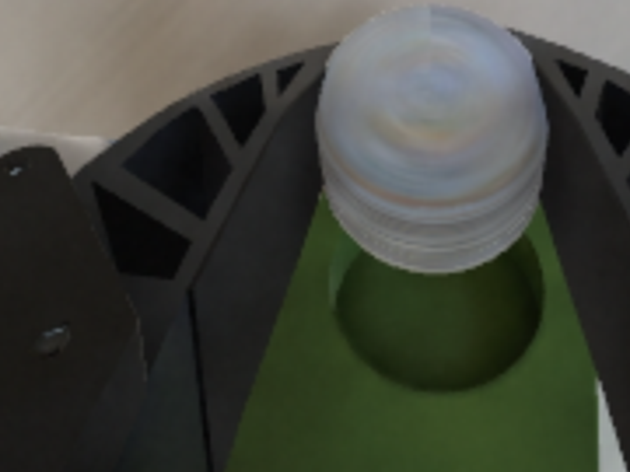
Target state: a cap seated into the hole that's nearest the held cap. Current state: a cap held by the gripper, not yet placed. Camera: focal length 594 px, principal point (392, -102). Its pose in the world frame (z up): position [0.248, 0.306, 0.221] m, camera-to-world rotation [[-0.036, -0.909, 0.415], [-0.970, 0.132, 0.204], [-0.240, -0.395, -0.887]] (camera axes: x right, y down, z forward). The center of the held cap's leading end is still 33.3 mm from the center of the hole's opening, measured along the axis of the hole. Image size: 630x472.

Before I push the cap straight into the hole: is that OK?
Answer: No. Tilt the cap's back end 17° away from the camera, pivoting on its leading end. Then guide it straight in.
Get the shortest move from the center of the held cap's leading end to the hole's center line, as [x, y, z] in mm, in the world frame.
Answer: [0.4, -0.4, -0.5]
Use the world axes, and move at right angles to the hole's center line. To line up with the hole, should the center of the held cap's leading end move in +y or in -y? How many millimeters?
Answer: -y, 0.4 mm
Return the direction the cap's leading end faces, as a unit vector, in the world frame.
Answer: [-0.44, 0.18, -0.88]
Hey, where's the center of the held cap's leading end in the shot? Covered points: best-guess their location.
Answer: (431, 152)
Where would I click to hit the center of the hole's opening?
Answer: (435, 271)
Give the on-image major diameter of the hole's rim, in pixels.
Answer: 218 px
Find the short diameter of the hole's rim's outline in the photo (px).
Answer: 206 px
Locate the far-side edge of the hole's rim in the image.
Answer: (434, 183)
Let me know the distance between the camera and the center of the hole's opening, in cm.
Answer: 14.7 cm
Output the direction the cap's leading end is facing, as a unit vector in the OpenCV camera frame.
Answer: [0.05, 0.77, 0.64]
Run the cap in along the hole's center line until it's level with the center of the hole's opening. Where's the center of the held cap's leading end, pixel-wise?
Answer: (433, 273)
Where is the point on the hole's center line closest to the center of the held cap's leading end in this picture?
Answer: (433, 149)
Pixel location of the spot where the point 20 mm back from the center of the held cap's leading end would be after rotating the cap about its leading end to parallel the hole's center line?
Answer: (430, 64)
